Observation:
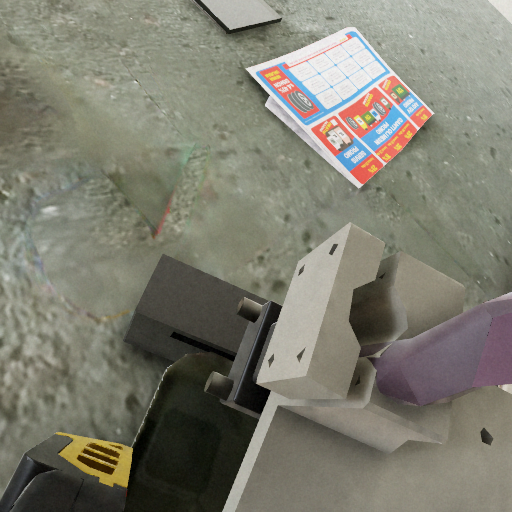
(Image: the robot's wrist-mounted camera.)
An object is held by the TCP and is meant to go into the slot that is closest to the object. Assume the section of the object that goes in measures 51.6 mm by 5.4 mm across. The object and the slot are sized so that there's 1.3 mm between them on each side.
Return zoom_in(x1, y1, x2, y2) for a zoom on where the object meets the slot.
zoom_in(80, 242, 350, 512)
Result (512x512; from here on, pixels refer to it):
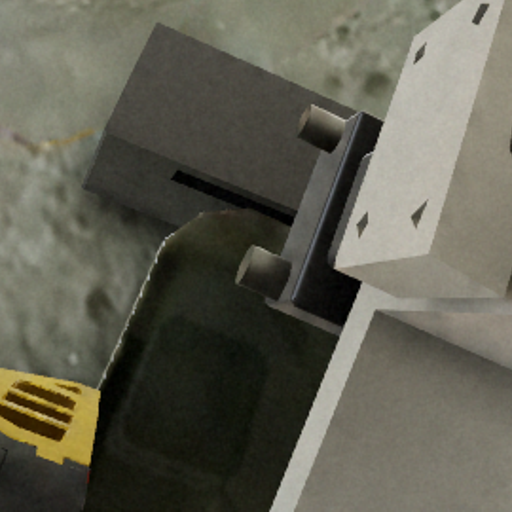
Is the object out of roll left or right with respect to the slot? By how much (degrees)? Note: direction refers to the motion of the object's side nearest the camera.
0°
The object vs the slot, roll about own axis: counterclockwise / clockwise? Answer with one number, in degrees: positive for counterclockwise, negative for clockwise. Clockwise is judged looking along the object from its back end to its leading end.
0
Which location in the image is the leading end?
(289, 228)
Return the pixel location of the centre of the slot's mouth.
(271, 214)
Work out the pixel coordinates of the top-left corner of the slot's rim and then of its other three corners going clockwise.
(177, 169), (371, 248), (358, 255), (170, 179)
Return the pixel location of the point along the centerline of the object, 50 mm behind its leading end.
(220, 445)
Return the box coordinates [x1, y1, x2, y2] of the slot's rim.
[170, 169, 371, 255]
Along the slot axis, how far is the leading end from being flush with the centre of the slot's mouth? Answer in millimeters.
2 mm
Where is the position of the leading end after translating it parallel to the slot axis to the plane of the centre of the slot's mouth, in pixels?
(291, 220)
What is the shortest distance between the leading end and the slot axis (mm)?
5 mm
